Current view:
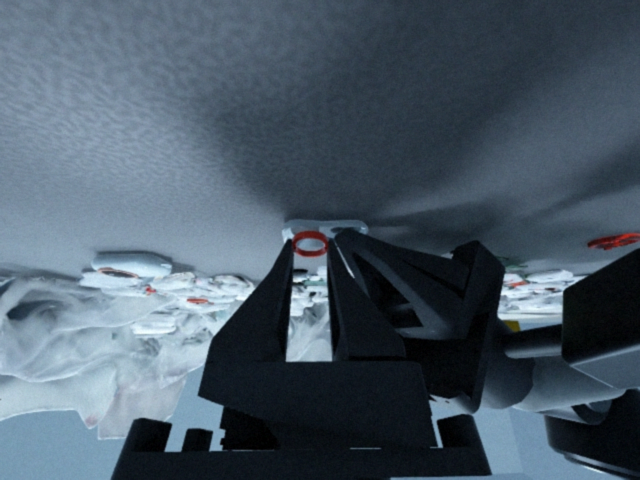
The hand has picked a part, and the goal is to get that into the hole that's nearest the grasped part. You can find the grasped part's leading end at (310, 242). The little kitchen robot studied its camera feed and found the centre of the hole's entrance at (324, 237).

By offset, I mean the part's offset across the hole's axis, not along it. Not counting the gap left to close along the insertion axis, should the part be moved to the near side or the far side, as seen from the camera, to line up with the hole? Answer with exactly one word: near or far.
far
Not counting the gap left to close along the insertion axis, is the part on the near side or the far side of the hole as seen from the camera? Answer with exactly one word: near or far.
near
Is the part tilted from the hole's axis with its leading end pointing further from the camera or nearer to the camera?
further
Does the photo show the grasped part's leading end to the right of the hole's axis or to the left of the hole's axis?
left
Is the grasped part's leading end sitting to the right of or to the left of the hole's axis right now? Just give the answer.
left
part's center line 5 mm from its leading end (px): (310, 249)
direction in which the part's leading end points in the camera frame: [-0.01, -0.88, 0.47]
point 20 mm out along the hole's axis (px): (324, 267)
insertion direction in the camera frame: [-0.01, -0.93, 0.36]
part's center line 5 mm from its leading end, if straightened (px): (310, 250)
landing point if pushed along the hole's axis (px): (310, 232)
